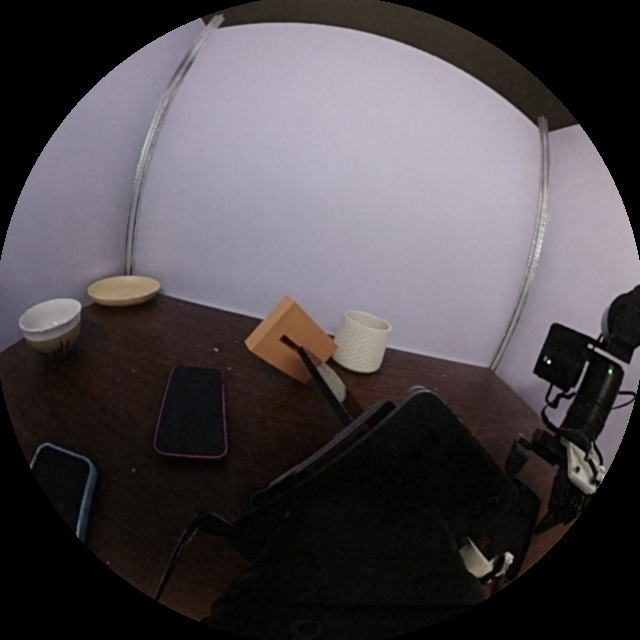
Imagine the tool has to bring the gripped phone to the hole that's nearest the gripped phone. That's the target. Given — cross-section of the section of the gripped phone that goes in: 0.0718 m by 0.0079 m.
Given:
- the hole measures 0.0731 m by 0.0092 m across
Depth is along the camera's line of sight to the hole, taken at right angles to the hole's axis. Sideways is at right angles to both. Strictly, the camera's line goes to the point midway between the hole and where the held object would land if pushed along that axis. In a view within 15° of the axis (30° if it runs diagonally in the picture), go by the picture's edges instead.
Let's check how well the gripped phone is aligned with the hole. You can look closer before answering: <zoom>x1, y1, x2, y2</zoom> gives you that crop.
<zoom>270, 300, 410, 440</zoom>
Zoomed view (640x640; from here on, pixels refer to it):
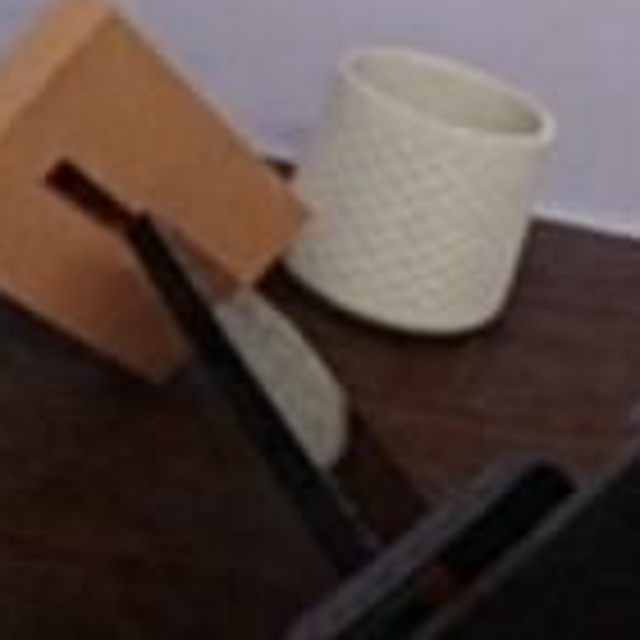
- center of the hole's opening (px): x=131, y=232
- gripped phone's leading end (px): x=207, y=271
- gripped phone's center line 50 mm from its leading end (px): x=293, y=396
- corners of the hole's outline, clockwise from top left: x=63, y=156, x=208, y=273, x=188, y=295, x=39, y=182
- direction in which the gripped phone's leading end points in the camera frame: [-0.41, -0.44, 0.80]
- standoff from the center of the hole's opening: 29 mm
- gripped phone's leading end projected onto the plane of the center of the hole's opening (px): x=150, y=217
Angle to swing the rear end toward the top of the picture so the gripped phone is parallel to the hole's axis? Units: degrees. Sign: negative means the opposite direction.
8
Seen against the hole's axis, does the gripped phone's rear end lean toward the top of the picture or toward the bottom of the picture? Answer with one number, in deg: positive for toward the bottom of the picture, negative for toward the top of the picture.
8
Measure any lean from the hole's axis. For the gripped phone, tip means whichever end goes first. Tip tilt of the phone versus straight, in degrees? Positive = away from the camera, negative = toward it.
+6°
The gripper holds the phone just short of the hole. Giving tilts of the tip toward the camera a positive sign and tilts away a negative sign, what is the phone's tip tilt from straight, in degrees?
-6°
